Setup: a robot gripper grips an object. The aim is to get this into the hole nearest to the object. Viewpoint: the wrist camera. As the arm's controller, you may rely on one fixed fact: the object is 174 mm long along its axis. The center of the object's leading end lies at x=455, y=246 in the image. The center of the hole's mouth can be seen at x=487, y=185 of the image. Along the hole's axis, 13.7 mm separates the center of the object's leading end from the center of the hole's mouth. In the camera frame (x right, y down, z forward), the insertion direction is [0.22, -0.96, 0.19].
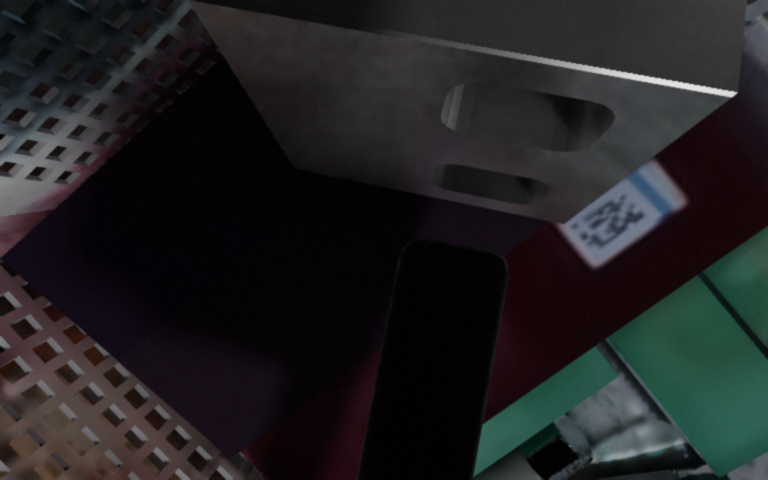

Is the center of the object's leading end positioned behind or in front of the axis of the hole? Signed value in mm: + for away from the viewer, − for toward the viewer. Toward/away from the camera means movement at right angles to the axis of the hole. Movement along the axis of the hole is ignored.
5
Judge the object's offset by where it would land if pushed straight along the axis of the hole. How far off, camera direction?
5 mm too far from the camera.
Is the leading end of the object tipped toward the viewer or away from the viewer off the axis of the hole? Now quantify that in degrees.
0°
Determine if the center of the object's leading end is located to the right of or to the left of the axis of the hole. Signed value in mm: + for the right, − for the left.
-4
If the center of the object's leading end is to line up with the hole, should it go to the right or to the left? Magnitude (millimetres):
4 mm right
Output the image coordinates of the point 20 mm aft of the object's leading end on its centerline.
x=438, y=336
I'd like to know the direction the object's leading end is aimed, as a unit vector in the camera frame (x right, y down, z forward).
[0.21, -0.96, 0.19]
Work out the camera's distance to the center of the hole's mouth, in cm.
11.0 cm
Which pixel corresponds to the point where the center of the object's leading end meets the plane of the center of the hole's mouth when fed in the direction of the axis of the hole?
x=467, y=189
